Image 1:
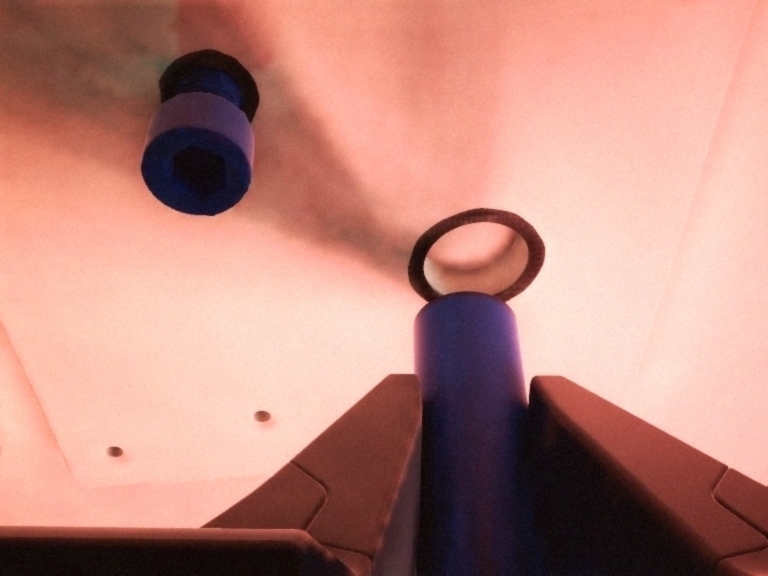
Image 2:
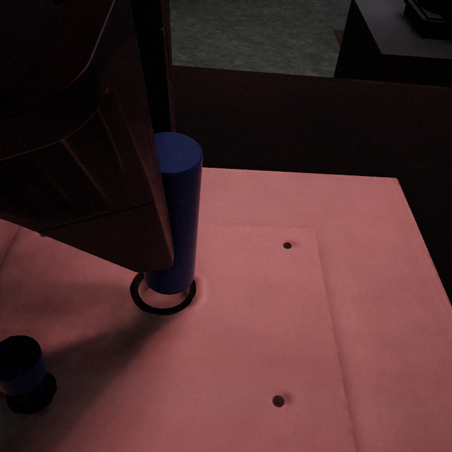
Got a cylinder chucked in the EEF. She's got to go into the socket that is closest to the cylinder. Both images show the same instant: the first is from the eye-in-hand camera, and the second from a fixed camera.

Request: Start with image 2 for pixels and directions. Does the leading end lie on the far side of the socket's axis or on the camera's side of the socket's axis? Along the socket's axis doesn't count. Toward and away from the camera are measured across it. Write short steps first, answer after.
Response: Image 2: leading end at (169, 274), socket at (164, 287)
Image 1: leading end at (464, 325), socket at (476, 263)
Let g be the gap along the axis, d the offset away from image 2's camera, and s the offset to the right in image 2
s ≈ 1.9 mm
In image 2 it looks 4.1 mm out along the axis: 0.63 g + 0.78 d - 0.01 s = 4.1
In image 1 it looks -4.0 mm across the axis (right is positive): 0.99 d - 0.12 s = -4.0
Solving: g = 11.3 mm, d = -3.8 mm
=> camera's side
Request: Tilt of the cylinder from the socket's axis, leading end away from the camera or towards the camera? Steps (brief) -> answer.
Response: If it were straight, the cylinder would be seen about 41° from end-on
It's seen about 35° from end-on
Its rear end leans 41 - 35 = 6° towards the camera, so its leading end points away from the camera
=> away
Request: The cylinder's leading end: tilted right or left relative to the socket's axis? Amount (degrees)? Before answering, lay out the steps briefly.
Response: Leading end at (169, 274)
30 mm back along its center line: (169, 208)
If it were straight, that would be at (166, 200)
The difference has a component of 2.1 px right
At about 3.79 px/mm, that's 2.1 / 3.79 = 0.6 mm
Its rear end leans asin(0.6 / 30) = 1° that way, so its leading end points left
=> left, 1°
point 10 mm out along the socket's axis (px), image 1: (487, 307)
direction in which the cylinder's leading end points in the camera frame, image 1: [0.02, -0.71, 0.71]
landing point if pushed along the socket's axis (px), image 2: (170, 296)
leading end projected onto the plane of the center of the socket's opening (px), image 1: (454, 275)
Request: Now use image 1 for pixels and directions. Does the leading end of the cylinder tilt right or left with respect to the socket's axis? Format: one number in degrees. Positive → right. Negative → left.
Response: 6
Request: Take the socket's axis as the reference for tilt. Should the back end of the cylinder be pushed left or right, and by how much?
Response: Right, 6°
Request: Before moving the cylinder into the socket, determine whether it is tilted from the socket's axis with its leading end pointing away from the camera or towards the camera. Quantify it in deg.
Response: towards, 1°
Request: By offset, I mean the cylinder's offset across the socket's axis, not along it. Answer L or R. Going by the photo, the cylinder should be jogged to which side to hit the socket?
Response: R
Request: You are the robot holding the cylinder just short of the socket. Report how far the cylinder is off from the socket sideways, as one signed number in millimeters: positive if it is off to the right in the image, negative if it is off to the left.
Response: -4.0 mm
